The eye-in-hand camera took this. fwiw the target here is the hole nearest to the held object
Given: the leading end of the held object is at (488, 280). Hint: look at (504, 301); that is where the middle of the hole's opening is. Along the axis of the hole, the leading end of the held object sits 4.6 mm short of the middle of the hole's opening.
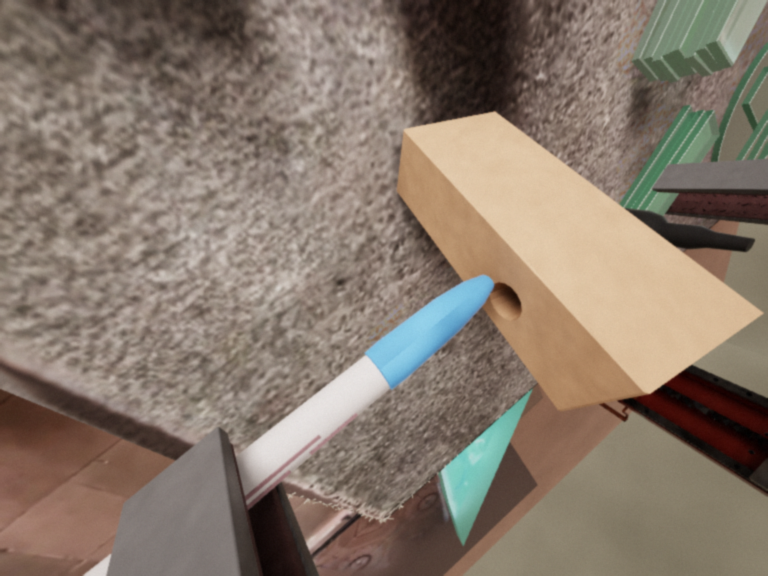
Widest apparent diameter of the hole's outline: 42 px
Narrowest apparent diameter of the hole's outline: 26 px
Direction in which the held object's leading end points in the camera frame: [0.78, -0.55, 0.31]
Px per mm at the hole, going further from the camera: 1.9
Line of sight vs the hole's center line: 53 degrees
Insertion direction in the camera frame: [0.90, -0.33, 0.27]
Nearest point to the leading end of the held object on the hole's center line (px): (494, 306)
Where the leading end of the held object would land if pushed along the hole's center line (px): (499, 275)
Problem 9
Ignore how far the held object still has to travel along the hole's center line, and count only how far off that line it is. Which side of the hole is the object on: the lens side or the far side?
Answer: the lens side
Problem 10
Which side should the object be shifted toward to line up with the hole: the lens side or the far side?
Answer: the far side
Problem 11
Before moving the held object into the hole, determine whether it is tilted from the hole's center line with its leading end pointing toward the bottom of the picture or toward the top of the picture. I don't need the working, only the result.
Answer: Up
